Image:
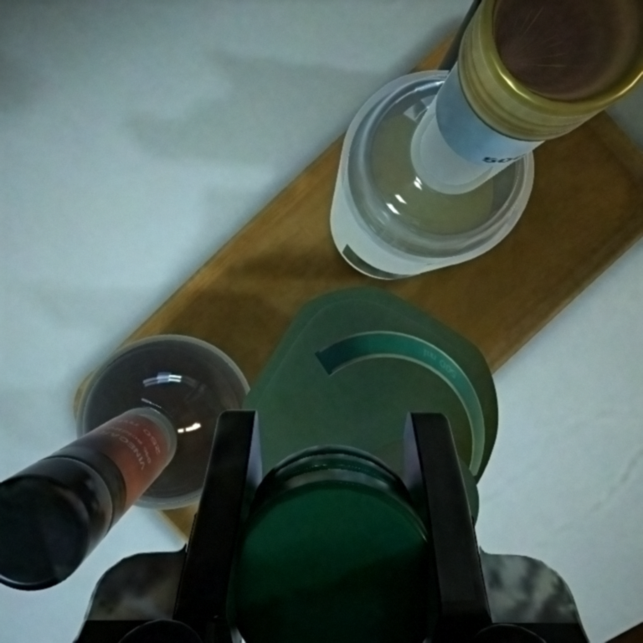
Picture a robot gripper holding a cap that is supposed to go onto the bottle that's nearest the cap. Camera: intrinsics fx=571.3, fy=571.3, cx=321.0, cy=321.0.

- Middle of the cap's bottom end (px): (331, 526)
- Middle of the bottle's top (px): (412, 504)
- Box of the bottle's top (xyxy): [346, 438, 479, 569]
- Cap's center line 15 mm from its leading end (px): (333, 562)
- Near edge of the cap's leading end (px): (309, 445)
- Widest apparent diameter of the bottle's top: 134 px
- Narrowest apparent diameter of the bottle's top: 130 px
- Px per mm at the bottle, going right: 5.3
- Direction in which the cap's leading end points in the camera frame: [0.00, -0.03, 1.00]
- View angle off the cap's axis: 21°
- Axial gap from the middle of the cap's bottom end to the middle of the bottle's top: 2.8 mm
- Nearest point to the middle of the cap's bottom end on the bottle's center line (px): (415, 509)
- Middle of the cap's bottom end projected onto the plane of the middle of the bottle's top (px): (331, 520)
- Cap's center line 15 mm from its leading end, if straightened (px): (334, 563)

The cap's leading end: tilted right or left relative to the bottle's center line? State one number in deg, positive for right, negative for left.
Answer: 1

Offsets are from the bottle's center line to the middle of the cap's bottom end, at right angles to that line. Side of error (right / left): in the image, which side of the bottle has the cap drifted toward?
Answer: Left

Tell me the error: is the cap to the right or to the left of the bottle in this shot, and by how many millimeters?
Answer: To the left, 15.8 millimeters
